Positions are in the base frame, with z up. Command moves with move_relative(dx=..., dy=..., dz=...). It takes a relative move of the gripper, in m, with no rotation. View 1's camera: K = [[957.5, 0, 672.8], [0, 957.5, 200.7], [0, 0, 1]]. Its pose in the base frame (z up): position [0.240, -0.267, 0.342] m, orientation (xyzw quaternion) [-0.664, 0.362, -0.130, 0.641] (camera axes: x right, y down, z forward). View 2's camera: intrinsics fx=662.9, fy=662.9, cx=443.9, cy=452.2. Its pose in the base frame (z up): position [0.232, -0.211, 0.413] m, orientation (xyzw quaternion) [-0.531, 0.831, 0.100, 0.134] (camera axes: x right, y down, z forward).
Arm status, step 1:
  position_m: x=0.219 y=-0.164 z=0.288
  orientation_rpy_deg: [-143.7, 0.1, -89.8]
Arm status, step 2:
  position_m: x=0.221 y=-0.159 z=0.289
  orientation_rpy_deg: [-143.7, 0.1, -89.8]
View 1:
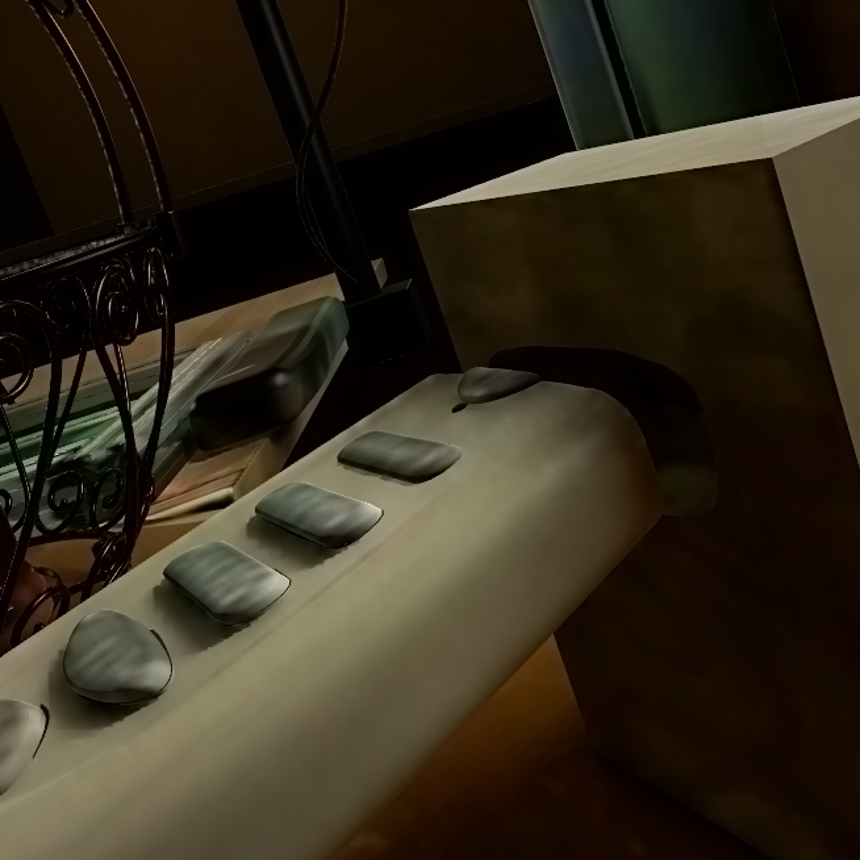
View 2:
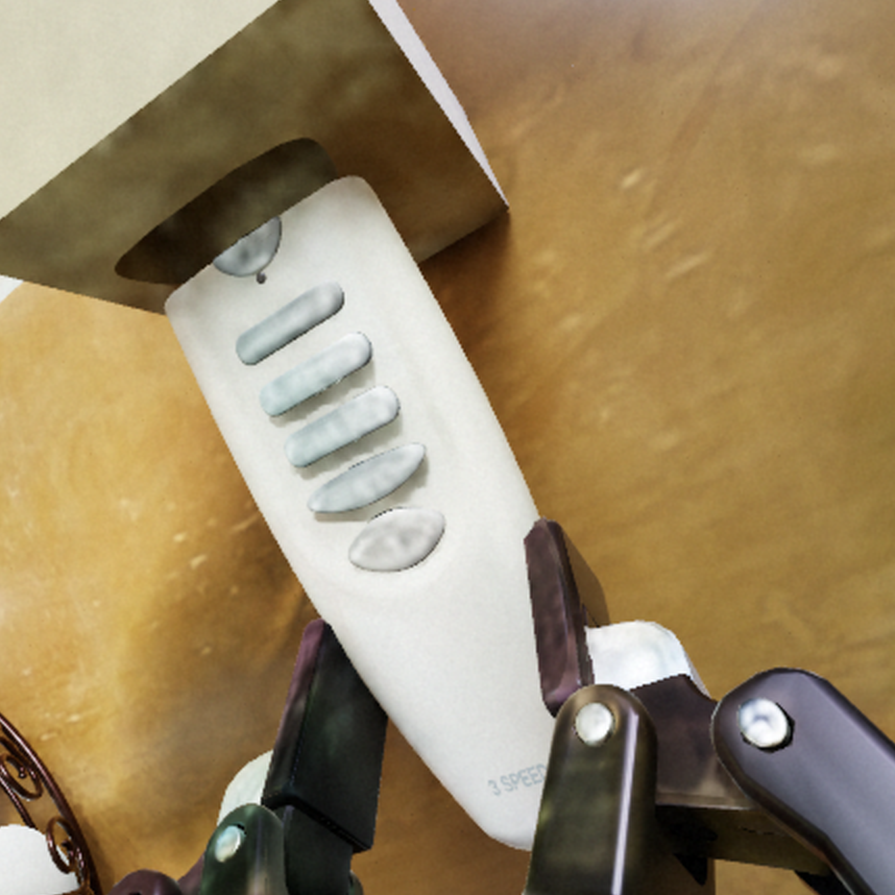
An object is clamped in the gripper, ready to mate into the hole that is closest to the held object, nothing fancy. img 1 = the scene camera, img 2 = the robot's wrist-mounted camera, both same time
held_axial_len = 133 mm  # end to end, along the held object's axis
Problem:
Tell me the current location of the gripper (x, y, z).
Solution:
x=0.221 y=-0.159 z=0.289
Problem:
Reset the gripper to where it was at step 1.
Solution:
move_relative(dx=-0.002, dy=-0.005, dz=-0.001)
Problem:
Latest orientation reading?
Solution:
[-143.7, 0.1, -89.8]
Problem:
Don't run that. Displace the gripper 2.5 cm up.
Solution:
move_relative(dx=0.000, dy=0.000, dz=0.025)
